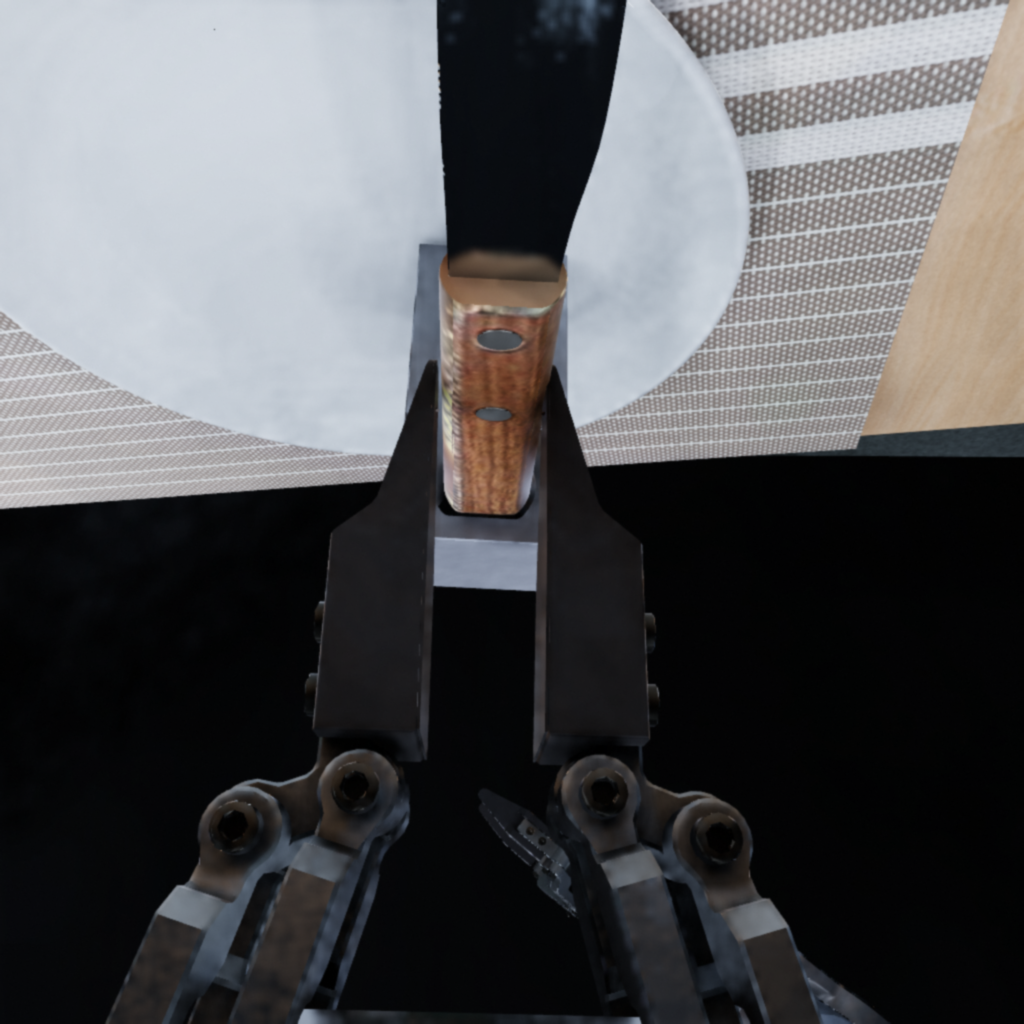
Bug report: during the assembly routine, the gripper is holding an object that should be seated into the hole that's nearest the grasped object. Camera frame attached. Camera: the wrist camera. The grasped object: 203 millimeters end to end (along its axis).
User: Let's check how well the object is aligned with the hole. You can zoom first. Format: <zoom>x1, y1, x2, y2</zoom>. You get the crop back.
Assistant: <zoom>290, 260, 600, 570</zoom>
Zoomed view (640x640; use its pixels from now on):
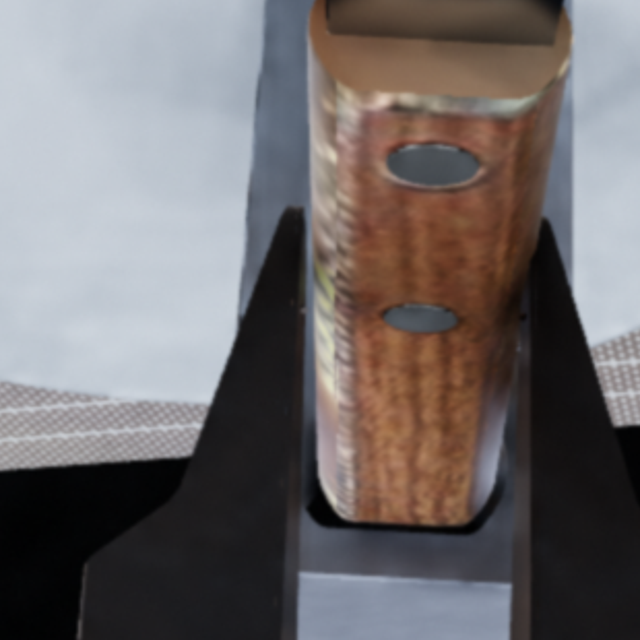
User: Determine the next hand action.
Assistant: Swing the object's rear end 9° further from the camera, pivoting on its leading end. Shift the object 3 mm further from the camera. Then slide it straight in.
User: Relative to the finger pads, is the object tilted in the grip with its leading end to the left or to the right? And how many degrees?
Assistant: left, 1°
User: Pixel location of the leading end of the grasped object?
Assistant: x=406, y=475
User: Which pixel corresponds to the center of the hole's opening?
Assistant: x=399, y=461
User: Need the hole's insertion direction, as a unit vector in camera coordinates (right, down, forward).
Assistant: [-0.08, 0.39, 0.92]
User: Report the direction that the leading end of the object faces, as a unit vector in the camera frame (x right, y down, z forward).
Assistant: [-0.05, 0.24, 0.97]
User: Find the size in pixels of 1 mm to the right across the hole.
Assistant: 8.8
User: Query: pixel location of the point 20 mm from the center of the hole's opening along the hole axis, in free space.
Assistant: x=409, y=379
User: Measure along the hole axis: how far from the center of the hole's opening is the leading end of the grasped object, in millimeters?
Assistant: 2 mm
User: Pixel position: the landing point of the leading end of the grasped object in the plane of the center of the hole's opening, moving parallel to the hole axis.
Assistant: x=405, y=482
